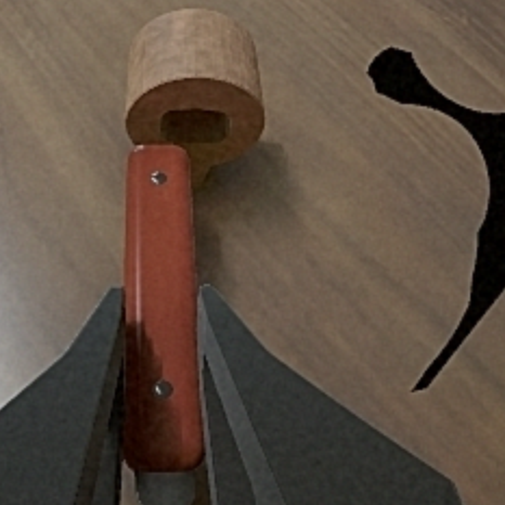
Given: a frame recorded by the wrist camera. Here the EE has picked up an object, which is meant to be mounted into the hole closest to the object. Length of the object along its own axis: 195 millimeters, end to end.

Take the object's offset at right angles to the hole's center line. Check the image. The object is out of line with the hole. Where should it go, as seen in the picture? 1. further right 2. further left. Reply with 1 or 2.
1

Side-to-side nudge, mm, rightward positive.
10.5 mm

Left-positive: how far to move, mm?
-10.5 mm

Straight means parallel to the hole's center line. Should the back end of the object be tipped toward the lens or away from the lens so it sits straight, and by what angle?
Away from the lens, 3°

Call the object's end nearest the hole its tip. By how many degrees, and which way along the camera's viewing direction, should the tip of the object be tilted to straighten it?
3° toward the camera

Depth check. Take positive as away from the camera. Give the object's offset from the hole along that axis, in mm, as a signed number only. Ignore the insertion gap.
+3.2
